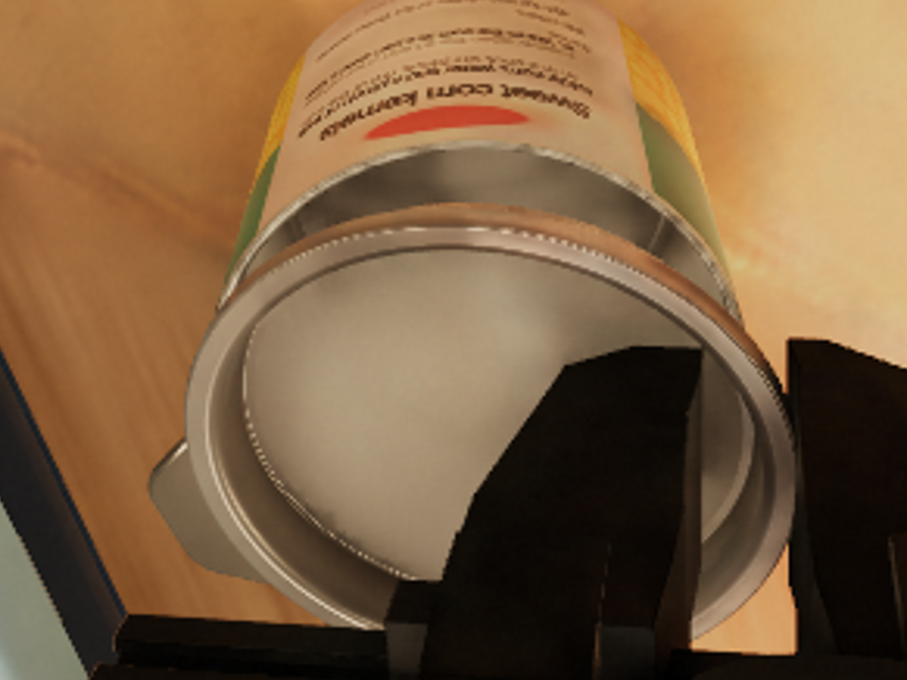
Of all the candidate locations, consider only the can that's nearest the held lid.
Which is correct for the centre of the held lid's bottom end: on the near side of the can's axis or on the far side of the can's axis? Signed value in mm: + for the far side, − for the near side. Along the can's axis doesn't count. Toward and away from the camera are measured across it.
-3.1
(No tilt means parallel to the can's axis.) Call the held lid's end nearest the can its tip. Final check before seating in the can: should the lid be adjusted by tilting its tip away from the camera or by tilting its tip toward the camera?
It should be adjusted by tilting its tip 9° away from the camera.
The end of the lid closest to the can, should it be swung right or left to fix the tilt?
It should be swung left.
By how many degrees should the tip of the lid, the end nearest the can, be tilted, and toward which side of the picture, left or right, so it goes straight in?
8° to the left
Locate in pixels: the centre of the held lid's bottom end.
[496, 410]
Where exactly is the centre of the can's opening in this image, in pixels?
[478, 383]
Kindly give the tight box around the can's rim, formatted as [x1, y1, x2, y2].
[219, 148, 737, 591]
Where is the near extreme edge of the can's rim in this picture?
[477, 148]
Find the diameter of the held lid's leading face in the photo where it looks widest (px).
524
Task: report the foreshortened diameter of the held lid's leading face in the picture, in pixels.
382
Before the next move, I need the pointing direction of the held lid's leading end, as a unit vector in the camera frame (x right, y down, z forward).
[0.14, -0.51, 0.85]
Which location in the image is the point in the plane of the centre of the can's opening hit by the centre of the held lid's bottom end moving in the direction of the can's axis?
[495, 359]
